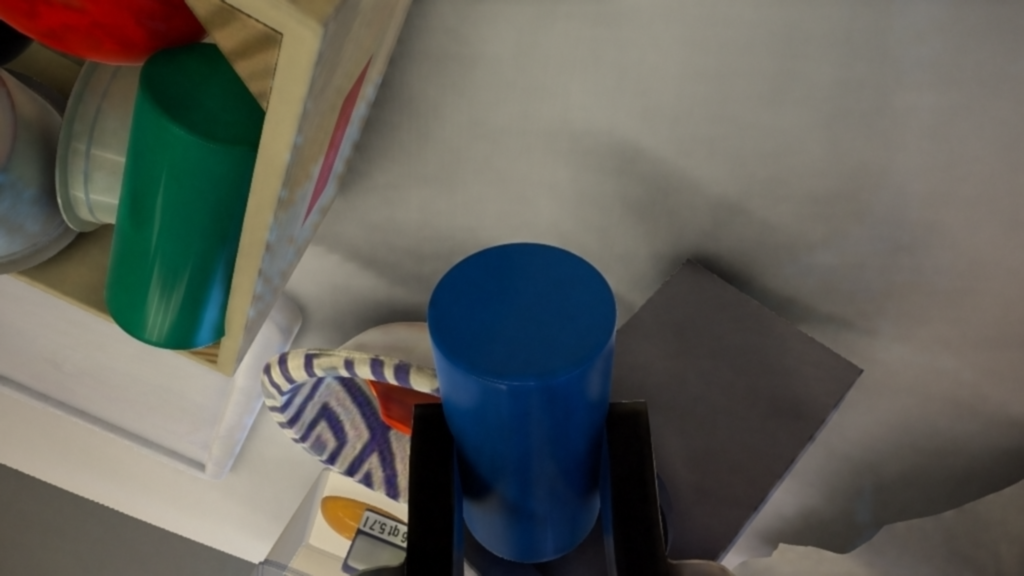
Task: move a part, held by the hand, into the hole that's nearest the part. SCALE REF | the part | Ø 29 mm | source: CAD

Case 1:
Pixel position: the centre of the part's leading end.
(530, 496)
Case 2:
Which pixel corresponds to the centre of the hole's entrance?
(593, 513)
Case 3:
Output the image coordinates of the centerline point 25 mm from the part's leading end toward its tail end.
(527, 431)
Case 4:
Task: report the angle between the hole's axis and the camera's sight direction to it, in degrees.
18.1 deg
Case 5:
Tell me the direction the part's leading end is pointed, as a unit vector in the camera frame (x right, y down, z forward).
[0.04, 0.69, 0.73]
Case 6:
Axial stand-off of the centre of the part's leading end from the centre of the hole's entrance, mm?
5.7 mm
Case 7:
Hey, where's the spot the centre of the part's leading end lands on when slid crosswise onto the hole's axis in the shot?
(594, 504)
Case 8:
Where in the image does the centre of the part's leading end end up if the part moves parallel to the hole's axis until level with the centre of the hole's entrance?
(531, 505)
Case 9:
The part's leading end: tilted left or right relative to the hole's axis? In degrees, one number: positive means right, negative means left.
-0.8
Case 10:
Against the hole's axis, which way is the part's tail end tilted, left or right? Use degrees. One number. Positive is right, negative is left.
0.8
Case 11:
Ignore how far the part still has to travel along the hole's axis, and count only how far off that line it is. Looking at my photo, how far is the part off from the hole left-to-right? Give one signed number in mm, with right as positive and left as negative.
-13.3 mm
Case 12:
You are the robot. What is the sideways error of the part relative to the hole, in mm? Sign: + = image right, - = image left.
-13.3 mm
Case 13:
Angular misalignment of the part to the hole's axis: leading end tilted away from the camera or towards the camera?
Towards
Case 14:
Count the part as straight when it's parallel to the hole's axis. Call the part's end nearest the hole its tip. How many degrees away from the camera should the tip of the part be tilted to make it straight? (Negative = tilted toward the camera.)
8.9°
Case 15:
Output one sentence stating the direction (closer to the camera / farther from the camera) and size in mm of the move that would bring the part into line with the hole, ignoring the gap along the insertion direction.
Move it 1.7 mm closer to the camera.
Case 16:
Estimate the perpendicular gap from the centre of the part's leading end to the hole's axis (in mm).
13.4 mm
